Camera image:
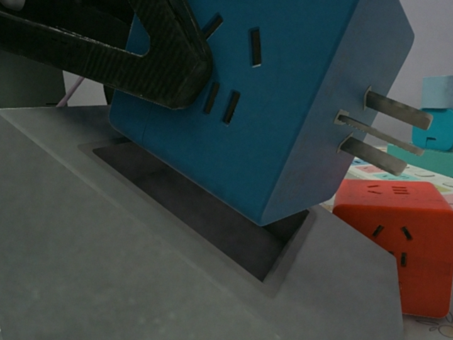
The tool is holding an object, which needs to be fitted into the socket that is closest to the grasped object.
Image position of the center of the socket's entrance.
(219, 186)

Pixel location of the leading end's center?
(229, 167)

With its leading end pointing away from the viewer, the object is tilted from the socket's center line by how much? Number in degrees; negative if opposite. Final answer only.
-4.2

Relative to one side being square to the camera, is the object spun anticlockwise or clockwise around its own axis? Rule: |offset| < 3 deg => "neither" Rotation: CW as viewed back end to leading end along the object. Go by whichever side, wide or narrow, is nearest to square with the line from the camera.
Clockwise

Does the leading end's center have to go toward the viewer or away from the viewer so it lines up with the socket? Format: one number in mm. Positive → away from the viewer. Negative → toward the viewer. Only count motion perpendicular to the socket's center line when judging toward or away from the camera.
3.6

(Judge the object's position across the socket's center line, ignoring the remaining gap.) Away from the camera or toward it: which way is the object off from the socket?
toward

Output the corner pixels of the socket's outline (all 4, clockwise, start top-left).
(89, 149), (193, 129), (310, 211), (266, 286)

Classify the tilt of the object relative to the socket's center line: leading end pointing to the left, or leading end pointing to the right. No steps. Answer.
Right

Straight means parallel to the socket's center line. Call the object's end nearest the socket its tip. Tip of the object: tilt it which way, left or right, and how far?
8.2° to the left

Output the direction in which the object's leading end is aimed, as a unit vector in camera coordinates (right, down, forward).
[-0.36, 0.88, 0.32]

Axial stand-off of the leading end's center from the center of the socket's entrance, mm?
9.5 mm

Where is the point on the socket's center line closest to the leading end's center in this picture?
(232, 164)

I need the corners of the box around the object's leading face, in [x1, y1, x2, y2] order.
[107, 128, 332, 230]

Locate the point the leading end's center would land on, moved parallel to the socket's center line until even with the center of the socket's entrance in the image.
(216, 189)

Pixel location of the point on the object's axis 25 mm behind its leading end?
(257, 96)

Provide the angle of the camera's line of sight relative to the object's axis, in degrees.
73.2 deg

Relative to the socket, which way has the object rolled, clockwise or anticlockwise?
Clockwise
